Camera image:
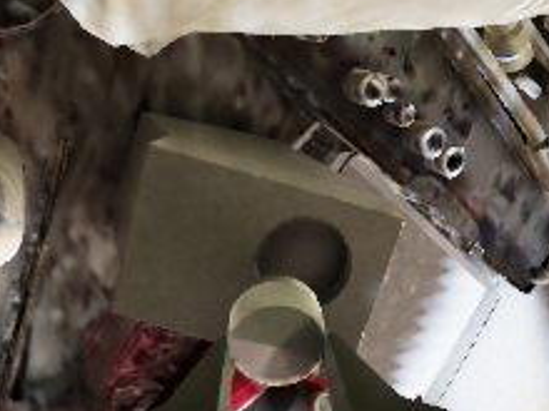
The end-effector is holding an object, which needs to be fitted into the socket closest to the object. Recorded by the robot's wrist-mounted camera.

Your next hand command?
Swing the object's tail end 4 deg to the near side, pivoting on its leading end. Move the object 7.2 mm right and 4.0 mm to the near side. Then push it straight in.
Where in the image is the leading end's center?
(275, 315)
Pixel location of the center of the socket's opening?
(303, 264)
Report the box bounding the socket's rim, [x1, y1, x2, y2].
[254, 217, 351, 309]
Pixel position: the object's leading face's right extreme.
(320, 310)
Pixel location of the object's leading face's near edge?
(270, 274)
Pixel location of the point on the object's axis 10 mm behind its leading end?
(277, 340)
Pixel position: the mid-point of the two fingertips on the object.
(276, 336)
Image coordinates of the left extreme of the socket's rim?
(254, 269)
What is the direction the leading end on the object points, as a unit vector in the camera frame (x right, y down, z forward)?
[-0.10, -0.30, 0.95]
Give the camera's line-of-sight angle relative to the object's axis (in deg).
28
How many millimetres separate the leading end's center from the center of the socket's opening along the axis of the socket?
18.5 mm
